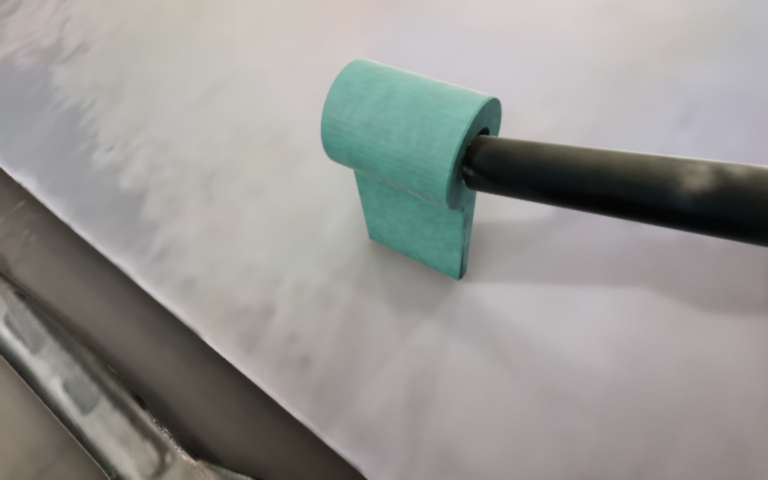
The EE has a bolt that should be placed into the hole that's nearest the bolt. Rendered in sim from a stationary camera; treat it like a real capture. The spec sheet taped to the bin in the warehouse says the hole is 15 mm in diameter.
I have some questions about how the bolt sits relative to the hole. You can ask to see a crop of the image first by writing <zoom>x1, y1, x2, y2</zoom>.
<zoom>380, 10, 730, 360</zoom>
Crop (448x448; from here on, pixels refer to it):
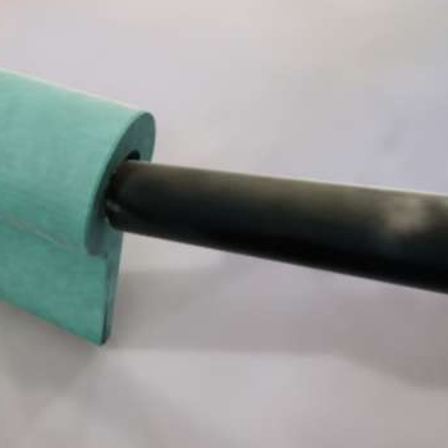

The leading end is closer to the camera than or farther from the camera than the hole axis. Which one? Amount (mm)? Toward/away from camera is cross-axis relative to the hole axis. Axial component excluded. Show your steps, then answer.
Leading end at [122, 195], hole at [123, 187]
Gap along the axis ≈ 1.8 mm
Pushed straight in, it lands at [113, 192]
Its miss has a component of 7.2 px closer to the camera
Scale that way ≈ 1.47 px/mm
Offset = 7.2 / 1.47 = 4.9 mm
Answer: 4.9 mm closer

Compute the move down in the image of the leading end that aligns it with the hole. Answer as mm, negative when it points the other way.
-1.5

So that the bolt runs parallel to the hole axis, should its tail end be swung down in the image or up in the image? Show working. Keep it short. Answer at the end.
Leading end at [122, 195]
30 mm back along its center line: [288, 220]
If it were straight, that would be at [282, 253]
The difference has a component of 32.3 px up in the image
At about 6.29 px/mm, that's 32.3 / 6.29 = 5.1 mm
Its tail end leans asin(5.1 / 30) = 10° that way, so its leading end points down in the image
Answer: Down

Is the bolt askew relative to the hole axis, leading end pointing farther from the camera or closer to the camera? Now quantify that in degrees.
13° farther

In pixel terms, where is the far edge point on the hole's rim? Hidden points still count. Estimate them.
[132, 190]

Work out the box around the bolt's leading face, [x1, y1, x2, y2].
[103, 159, 139, 230]

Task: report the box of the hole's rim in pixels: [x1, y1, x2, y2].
[105, 149, 140, 222]

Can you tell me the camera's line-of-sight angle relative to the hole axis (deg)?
74

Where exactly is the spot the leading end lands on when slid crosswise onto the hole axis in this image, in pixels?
[131, 190]
